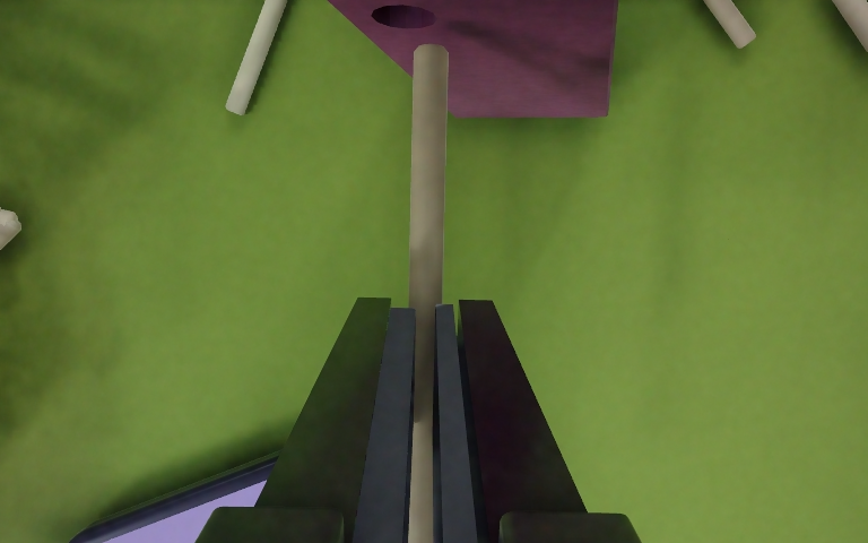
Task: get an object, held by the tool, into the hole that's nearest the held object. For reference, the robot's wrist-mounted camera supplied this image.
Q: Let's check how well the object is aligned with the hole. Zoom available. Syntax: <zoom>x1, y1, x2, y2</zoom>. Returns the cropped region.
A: <zoom>240, 0, 650, 410</zoom>
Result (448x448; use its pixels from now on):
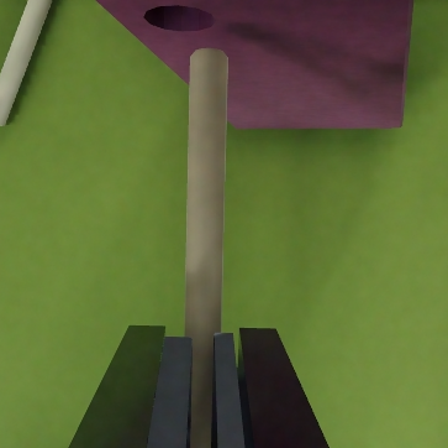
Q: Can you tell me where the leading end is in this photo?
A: [209, 52]
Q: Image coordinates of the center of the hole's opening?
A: [179, 19]
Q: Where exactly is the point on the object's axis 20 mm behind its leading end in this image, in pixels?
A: [205, 235]
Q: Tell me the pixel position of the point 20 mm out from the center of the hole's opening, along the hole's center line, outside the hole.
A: [172, 199]
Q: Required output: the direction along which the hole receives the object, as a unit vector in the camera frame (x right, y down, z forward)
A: [0.05, -1.00, -0.05]
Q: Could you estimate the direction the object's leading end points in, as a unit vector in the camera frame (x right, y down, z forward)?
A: [0.02, -1.00, -0.06]
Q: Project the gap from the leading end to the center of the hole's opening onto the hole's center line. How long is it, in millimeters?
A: 4.0 mm
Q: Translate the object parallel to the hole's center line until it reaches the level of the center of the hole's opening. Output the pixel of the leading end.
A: [210, 15]
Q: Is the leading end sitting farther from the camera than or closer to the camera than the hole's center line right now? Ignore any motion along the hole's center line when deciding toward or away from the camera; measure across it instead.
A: closer
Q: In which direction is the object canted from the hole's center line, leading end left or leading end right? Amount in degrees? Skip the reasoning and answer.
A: 1° left
